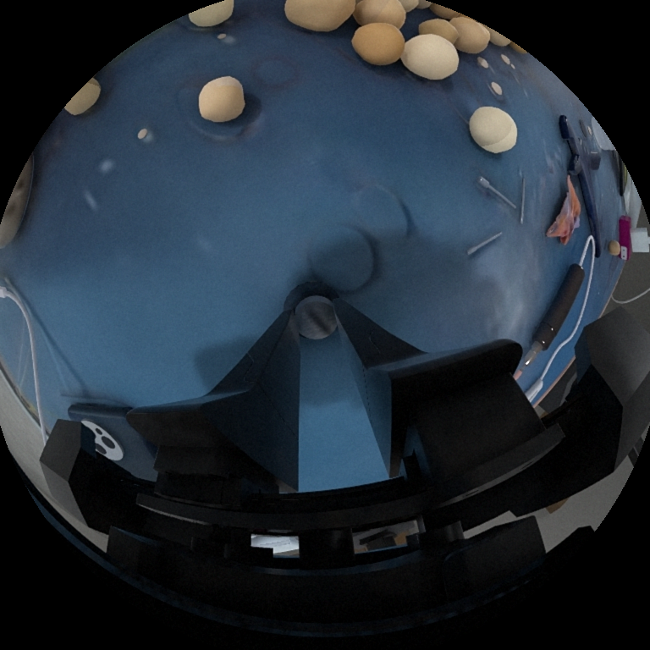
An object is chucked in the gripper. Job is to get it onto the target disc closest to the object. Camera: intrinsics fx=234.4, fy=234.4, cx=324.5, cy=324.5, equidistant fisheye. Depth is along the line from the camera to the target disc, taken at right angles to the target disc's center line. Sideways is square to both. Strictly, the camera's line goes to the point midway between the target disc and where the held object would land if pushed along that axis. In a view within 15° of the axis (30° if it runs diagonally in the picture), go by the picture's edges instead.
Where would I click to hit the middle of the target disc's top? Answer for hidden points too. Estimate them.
(313, 311)
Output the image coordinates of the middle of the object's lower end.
(315, 314)
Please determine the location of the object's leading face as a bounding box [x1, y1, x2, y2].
[294, 295, 336, 332]
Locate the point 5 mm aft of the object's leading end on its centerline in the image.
(316, 320)
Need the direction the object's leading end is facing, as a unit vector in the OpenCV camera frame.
[-0.06, -0.52, 0.85]
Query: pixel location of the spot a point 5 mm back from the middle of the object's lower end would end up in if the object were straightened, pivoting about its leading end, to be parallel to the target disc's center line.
(317, 318)
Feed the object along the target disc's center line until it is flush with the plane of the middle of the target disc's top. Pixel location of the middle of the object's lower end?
(314, 311)
